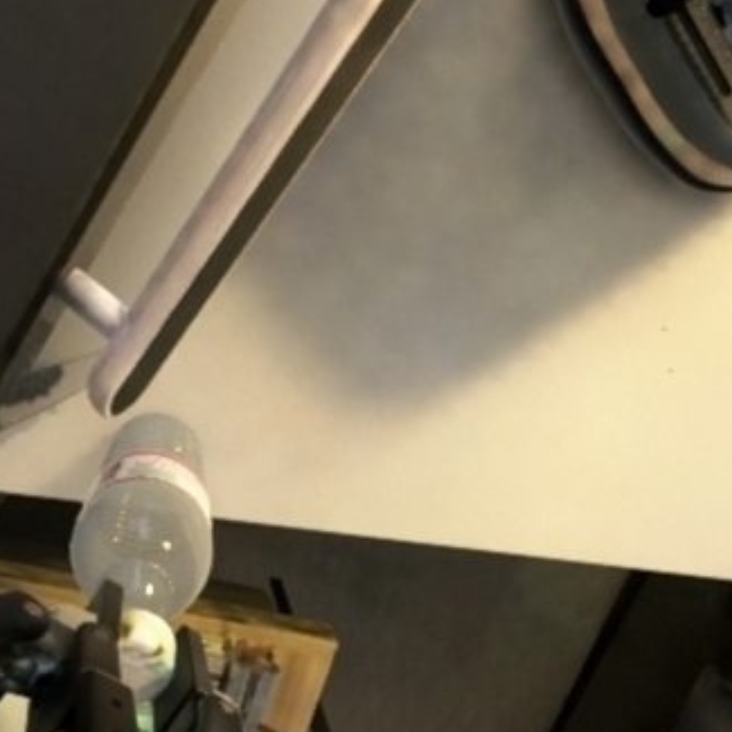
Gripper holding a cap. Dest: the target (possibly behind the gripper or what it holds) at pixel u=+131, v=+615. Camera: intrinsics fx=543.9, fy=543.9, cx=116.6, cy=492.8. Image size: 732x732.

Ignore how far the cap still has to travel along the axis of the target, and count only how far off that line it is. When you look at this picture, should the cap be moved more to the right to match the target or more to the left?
left

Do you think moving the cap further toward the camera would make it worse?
Yes

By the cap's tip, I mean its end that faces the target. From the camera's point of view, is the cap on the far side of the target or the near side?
The near side

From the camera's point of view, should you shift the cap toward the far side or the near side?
The far side
